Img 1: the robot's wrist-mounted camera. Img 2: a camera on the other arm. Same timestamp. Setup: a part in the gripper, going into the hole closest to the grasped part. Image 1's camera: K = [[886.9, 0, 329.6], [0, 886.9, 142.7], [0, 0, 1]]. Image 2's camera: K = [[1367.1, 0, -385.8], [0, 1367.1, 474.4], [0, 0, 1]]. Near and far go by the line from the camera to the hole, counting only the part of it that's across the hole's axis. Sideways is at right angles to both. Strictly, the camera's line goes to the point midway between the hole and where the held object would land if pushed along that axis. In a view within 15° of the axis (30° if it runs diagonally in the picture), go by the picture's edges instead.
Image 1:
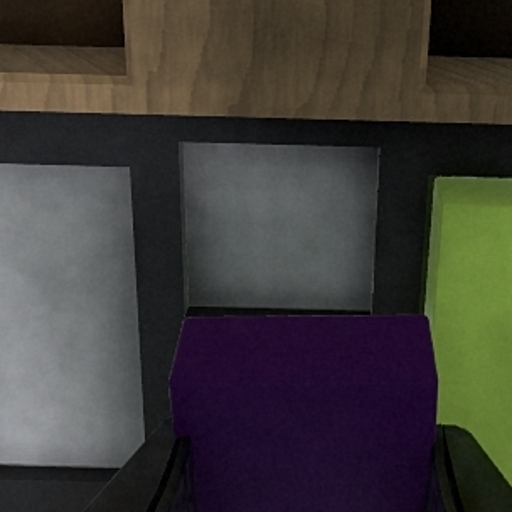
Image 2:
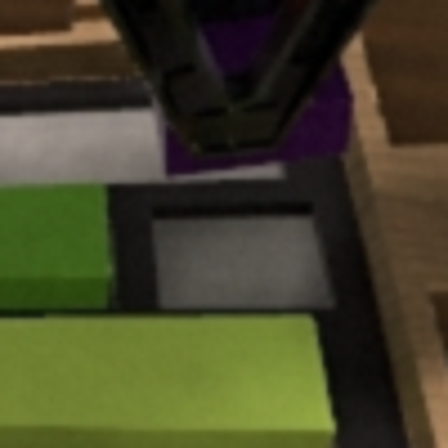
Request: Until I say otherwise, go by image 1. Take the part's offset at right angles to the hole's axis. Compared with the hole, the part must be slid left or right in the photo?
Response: Left

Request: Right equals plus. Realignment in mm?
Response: -6.1 mm

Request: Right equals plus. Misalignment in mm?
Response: 6.1 mm

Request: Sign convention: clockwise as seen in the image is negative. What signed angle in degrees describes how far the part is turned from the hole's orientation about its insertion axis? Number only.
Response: 2

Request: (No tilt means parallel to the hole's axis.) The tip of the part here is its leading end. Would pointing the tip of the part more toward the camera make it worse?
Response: Yes

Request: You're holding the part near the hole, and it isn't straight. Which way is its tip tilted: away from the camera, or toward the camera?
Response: toward

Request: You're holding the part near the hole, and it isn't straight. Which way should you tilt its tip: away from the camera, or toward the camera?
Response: away

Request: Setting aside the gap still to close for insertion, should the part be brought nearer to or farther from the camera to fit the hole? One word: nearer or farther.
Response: nearer
